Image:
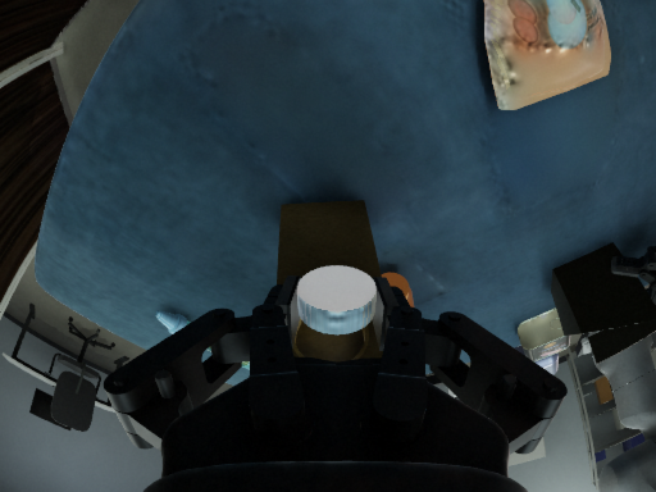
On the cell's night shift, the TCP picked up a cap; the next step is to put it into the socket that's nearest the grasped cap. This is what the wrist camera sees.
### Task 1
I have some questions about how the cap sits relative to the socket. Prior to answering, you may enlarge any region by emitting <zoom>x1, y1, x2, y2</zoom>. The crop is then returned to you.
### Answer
<zoom>260, 240, 440, 420</zoom>
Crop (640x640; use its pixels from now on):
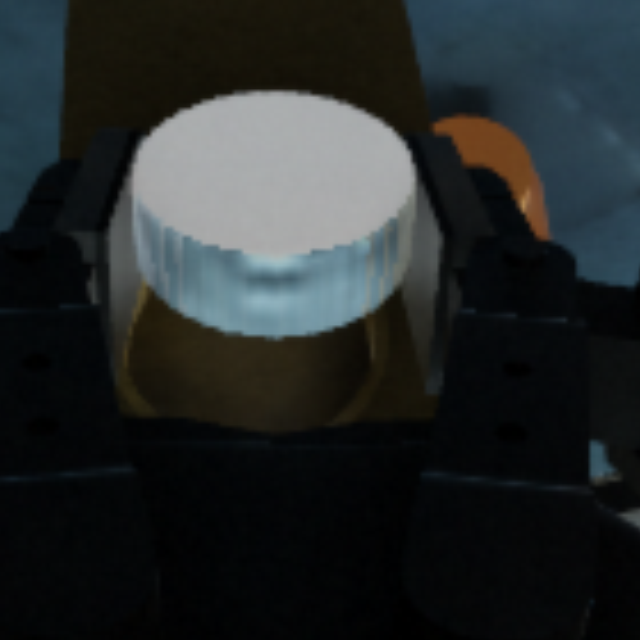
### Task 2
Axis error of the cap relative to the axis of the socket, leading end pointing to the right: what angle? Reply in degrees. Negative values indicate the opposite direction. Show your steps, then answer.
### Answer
Leading end at (273, 242)
10 mm back along its center line: (274, 187)
If it were straight, that would be at (273, 206)
The difference has a component of 0.3 px to the right
At about 7.38 px/mm, that's 0.3 / 7.38 = 0.0 mm
Its tail end leans asin(0.0 / 10) = 0° that way
Answer: 0
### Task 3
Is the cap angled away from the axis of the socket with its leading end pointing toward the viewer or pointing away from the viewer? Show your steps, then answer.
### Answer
Leading end at (273, 242)
10 mm back along its center line: (274, 187)
If it were straight, that would be at (273, 206)
The difference has a component of 21.8 px away from the viewer
At about 6.19 px/mm, that's 21.8 / 6.19 = 3.5 mm
Its tail end leans asin(3.5 / 10) = 20° that way, so its leading end points toward the viewer
Answer: toward
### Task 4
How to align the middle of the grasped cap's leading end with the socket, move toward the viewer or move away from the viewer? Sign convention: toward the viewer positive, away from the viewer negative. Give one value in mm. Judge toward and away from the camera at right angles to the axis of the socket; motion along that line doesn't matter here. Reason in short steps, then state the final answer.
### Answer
Leading end at (273, 242), socket at (248, 331)
Gap along the axis ≈ 21.2 mm
Pushed straight in, it lands at (271, 307)
Its miss has a component of 23.8 px away from the viewer
Scale that way ≈ 5.62 px/mm
Offset = 23.8 / 5.62 = 4.2 mm
Answer: 4.2
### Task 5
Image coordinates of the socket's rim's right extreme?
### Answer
(375, 330)
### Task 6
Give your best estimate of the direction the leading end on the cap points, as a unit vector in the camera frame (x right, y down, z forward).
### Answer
[0.00, 0.88, 0.47]
